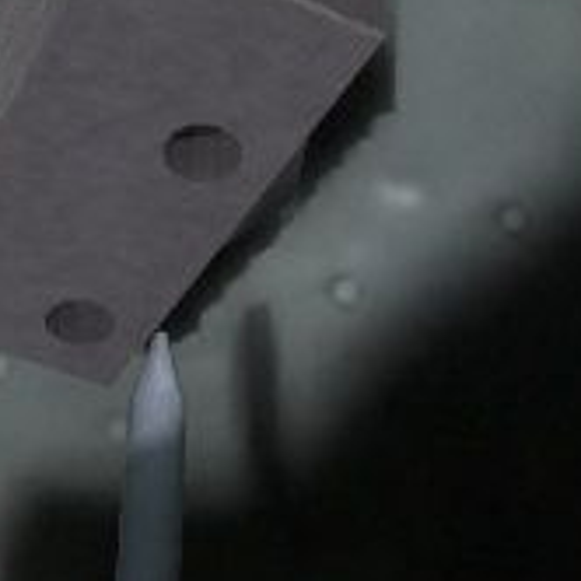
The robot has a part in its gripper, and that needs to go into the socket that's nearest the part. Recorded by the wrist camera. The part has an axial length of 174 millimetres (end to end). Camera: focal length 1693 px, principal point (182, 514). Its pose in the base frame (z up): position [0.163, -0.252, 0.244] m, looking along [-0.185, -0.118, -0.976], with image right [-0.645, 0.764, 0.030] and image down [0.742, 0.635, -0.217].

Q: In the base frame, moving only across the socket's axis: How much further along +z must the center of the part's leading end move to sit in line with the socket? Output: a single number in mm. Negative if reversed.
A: -4.1
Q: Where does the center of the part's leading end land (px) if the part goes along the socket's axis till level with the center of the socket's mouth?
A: (171, 119)
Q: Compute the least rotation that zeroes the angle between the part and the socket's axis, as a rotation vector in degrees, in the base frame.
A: [0, 0, 0]
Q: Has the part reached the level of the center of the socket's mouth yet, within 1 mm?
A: No
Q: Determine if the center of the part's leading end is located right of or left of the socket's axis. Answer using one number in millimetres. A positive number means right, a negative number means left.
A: -3.2
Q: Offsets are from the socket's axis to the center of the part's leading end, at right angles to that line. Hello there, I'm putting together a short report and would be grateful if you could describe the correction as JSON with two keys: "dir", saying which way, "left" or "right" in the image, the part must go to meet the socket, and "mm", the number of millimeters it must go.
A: {"dir": "right", "mm": 3.2}
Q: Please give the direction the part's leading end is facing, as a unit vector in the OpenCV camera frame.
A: [0.03, -0.84, 0.55]
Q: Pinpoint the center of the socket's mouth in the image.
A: (202, 153)
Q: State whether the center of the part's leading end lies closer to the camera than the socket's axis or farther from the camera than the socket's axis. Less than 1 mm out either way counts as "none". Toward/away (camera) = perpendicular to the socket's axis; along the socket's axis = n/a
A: Closer
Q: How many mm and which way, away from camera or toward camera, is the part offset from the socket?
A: 4.4 mm toward the camera.
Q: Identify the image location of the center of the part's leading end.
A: (161, 335)
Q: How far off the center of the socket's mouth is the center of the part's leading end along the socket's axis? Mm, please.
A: 27.3 mm
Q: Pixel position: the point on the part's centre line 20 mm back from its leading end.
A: (152, 522)
